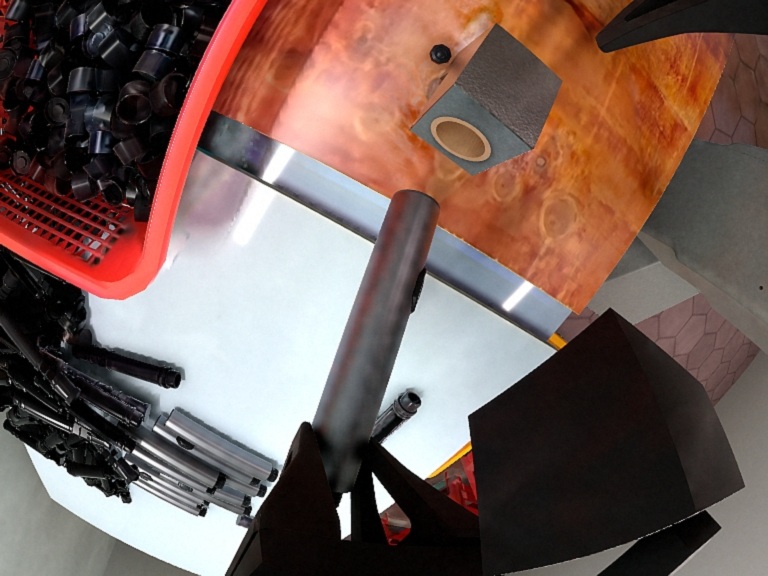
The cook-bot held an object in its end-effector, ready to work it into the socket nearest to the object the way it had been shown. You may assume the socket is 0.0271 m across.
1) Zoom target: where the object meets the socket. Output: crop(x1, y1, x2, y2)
crop(210, 20, 580, 390)
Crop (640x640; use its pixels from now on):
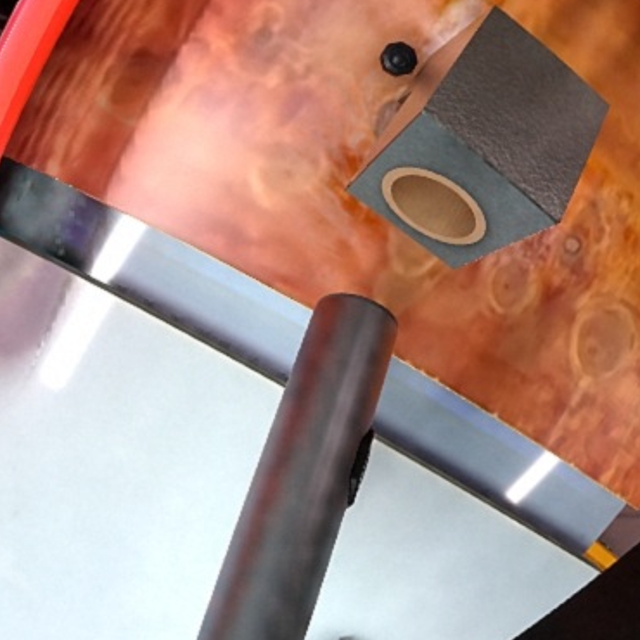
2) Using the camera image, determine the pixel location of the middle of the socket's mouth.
[432, 207]
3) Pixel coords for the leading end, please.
[357, 318]
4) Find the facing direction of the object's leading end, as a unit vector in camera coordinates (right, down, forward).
[0.31, -0.91, 0.28]
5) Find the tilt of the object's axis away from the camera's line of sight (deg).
58.8°
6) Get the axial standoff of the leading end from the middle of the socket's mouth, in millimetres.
36.5 mm
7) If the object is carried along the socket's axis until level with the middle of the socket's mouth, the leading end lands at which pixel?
[411, 226]
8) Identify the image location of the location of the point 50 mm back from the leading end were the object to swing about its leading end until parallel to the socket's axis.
[271, 465]
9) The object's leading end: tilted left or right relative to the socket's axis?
Left
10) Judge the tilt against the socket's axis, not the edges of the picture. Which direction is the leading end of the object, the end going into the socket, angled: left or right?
left
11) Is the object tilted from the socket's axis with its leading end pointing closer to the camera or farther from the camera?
Farther
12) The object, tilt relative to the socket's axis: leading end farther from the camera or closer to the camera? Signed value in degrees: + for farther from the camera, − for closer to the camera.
12.3
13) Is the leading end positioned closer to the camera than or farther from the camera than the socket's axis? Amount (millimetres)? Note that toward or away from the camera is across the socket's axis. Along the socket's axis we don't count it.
Farther, 16.6 mm
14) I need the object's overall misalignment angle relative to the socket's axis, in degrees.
16.0°
